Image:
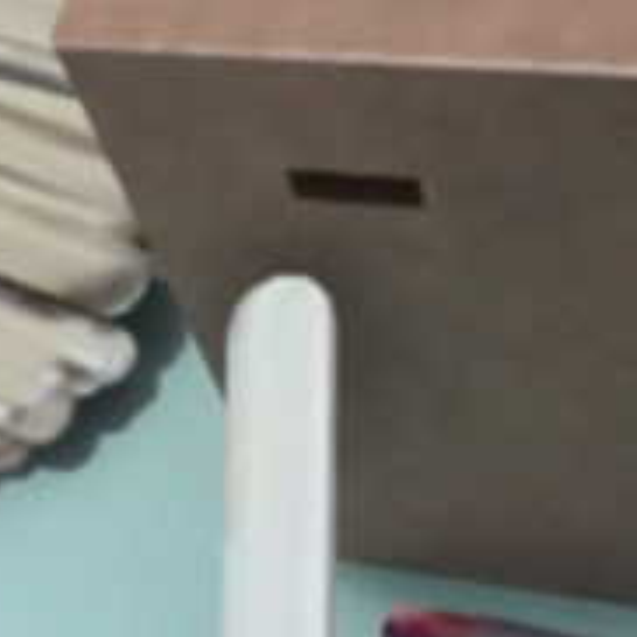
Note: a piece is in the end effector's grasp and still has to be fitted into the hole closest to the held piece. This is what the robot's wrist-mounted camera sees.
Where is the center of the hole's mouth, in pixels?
(355, 189)
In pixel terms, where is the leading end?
(281, 281)
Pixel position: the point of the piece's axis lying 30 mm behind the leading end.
(276, 602)
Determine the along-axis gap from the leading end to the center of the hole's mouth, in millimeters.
5.3 mm
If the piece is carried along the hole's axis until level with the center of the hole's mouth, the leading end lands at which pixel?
(297, 232)
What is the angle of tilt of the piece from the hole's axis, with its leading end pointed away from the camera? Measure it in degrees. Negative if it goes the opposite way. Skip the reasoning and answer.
-3
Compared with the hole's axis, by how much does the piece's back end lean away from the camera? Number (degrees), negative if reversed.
3
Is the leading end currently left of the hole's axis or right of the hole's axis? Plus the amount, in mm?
left, 3.6 mm
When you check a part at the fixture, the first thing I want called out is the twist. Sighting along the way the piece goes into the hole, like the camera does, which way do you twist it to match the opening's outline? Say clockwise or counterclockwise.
clockwise
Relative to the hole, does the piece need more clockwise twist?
Yes.
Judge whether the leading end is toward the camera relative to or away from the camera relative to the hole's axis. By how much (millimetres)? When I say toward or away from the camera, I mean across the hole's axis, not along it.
away, 8.4 mm
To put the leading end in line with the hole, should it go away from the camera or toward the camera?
toward
